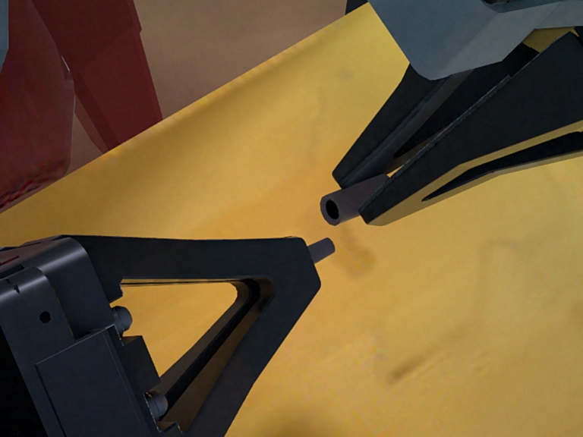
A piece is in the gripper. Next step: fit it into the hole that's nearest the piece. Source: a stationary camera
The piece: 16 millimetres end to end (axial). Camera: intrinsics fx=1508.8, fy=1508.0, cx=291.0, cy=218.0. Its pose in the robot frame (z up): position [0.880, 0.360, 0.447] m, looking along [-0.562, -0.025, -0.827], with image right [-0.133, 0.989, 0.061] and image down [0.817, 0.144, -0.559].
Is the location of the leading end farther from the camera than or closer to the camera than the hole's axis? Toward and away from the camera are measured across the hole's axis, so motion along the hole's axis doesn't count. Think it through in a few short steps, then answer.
Leading end at [329, 245], hole at [330, 210]
Gap along the axis ≈ 1.4 mm
Pushed straight in, it lands at [333, 243]
Its miss has a component of 9.3 px farther from the camera
Scale that way ≈ 2.23 px/mm
Offset = 9.3 / 2.23 = 4.2 mm
Answer: farther

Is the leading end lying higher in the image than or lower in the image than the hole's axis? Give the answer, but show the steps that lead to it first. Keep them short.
Leading end at [329, 245], hole at [330, 210]
Gap along the axis ≈ 1.4 mm
Pushed straight in, it lands at [333, 243]
Its miss has a component of 32.1 px down in the image
Scale that way ≈ 3.84 px/mm
Offset = 32.1 / 3.84 = 8.4 mm
Answer: lower

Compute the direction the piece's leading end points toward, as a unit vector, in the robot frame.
[-0.70, 0.71, -0.13]

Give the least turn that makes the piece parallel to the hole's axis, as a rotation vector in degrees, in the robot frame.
[-5, -5, -2]
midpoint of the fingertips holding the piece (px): [297, 262]
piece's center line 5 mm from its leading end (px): [314, 253]
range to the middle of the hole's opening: 39.1 cm
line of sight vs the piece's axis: 60 degrees
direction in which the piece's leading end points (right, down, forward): [0.78, -0.39, 0.48]
